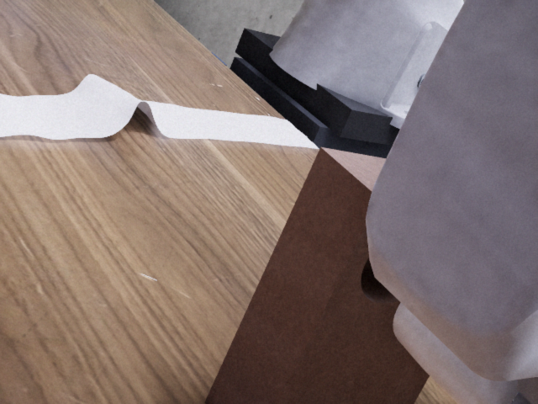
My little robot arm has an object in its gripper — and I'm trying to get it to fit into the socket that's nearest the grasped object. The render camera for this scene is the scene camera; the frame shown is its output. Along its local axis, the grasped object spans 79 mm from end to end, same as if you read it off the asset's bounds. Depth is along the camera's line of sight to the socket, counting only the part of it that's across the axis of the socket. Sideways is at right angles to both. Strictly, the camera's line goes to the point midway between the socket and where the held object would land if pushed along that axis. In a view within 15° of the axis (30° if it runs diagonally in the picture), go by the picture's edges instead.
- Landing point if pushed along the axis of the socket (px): (397, 273)
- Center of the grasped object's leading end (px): (432, 306)
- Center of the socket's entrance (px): (402, 265)
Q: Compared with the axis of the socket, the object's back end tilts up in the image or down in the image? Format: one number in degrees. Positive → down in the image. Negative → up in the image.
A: 0.6
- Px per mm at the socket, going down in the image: 3.1
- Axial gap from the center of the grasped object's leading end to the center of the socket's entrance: 17.7 mm
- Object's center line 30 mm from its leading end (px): (497, 370)
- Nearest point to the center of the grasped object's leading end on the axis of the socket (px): (437, 297)
